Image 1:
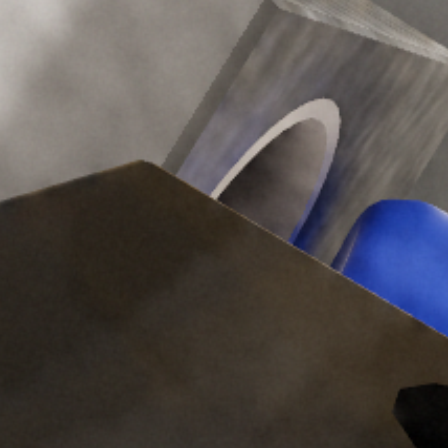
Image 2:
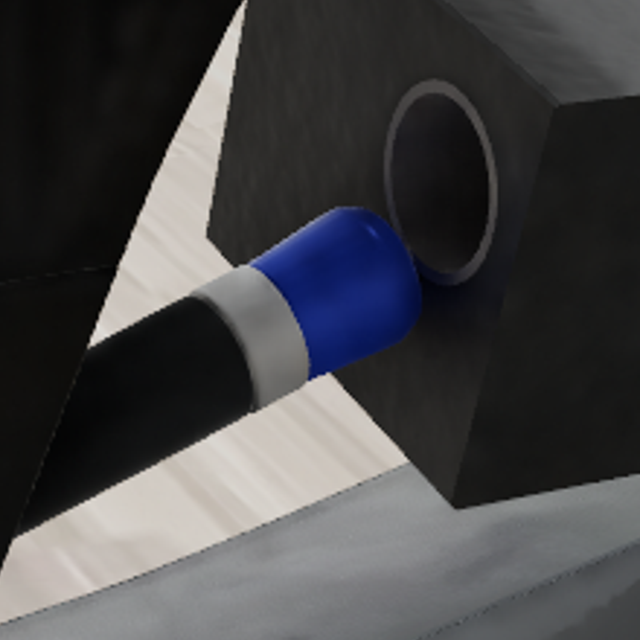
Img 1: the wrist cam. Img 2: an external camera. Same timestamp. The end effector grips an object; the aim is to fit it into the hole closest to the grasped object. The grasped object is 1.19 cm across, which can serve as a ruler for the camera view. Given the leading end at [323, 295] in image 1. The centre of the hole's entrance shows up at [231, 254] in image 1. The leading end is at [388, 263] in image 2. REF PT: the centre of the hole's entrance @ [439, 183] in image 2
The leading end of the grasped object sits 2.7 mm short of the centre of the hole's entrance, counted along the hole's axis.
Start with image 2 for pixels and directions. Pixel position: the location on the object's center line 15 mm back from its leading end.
[235, 345]
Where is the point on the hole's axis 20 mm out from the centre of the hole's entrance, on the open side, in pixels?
[220, 212]
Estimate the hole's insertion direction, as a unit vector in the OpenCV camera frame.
[0.86, -0.21, 0.46]
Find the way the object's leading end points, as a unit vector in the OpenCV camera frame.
[0.83, -0.49, 0.28]
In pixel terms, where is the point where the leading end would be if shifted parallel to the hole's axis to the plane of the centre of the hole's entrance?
[416, 259]
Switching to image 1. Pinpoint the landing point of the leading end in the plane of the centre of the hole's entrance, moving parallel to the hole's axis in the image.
[275, 264]
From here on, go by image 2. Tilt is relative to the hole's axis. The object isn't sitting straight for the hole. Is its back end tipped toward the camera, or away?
Away
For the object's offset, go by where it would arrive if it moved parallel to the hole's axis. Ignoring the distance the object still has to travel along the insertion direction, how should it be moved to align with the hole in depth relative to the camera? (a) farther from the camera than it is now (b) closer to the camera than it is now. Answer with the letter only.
b
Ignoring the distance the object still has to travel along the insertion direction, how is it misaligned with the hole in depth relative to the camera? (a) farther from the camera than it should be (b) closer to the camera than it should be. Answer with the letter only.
a
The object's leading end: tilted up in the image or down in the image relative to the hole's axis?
Up
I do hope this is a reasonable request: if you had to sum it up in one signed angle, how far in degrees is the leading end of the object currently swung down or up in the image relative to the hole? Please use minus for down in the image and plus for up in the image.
+18°
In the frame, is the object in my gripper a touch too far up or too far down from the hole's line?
down
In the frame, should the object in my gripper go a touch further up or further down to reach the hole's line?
up
